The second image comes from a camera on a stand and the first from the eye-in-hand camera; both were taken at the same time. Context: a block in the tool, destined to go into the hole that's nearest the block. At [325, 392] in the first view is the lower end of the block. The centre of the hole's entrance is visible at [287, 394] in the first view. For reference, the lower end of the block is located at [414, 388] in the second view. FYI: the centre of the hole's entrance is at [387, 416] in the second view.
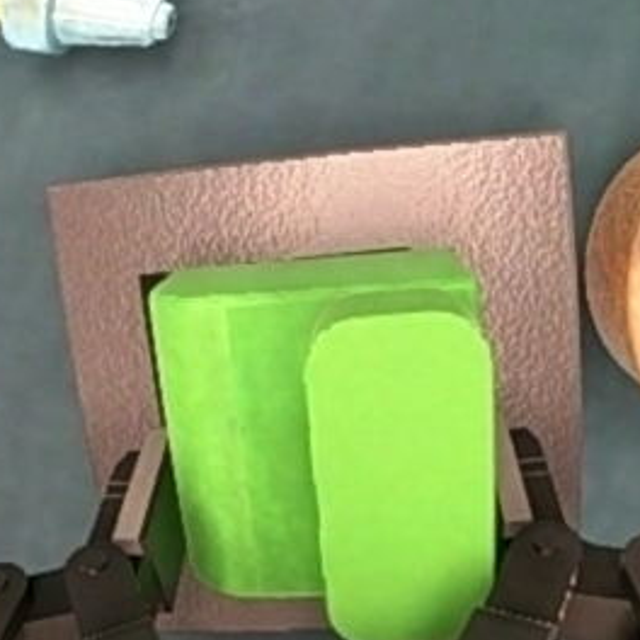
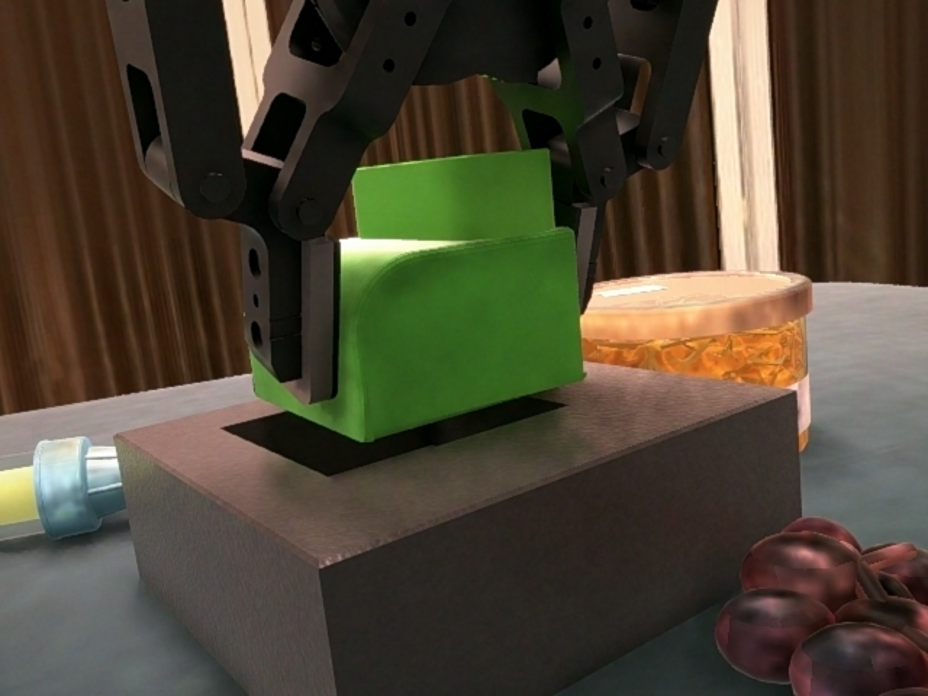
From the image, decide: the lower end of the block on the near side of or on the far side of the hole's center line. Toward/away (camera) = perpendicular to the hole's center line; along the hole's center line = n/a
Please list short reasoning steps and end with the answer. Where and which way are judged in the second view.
The second view: leading end at [414, 388], hole at [387, 416]
The first view: leading end at [325, 392], hole at [287, 394]
Let g be the gap along the axis, d the offset away from the second view's camera, and s the offset to the right in the second view
s ≈ 7.6 mm
In the second view it looks 6.4 mm out along the axis: 0.97 g + 0.24 d = 6.4
In the first view it looks -3.3 mm out along the axis: 0.31 g - 0.95 d + 0.1 s = -3.3
Solving: g = 5.1 mm, d = 5.9 mm
So: Far side

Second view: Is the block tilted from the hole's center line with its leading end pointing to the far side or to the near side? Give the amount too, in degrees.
Far side, 2 deg

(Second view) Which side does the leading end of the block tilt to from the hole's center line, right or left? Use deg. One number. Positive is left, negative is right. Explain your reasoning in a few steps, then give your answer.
Leading end at [414, 388]
50 mm back along its center line: [392, 192]
If it were straight, that would be at [390, 192]
The difference has a component of 2.2 px right
At about 4.06 px/mm, that's 2.2 / 4.06 = 0.5 mm
Its tail end leans asin(0.5 / 50) = 1° that way, so its leading end points left
So: 1
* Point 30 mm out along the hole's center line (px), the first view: [272, 438]
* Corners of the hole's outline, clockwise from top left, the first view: [138, 274], [411, 246], [431, 505], [178, 522]
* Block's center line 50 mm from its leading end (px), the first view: [310, 486]
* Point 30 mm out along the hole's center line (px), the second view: [372, 299]
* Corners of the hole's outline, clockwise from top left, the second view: [218, 428], [424, 376], [570, 405], [332, 478]
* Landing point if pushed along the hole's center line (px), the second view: [416, 407]
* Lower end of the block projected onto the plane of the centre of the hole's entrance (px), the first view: [326, 385]

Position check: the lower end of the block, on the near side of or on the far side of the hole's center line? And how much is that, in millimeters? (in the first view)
Near side, 4.5 mm

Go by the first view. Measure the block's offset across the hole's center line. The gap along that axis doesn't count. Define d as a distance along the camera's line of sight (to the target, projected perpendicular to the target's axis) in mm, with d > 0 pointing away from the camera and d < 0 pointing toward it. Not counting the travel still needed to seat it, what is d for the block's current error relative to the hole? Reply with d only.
-4.5
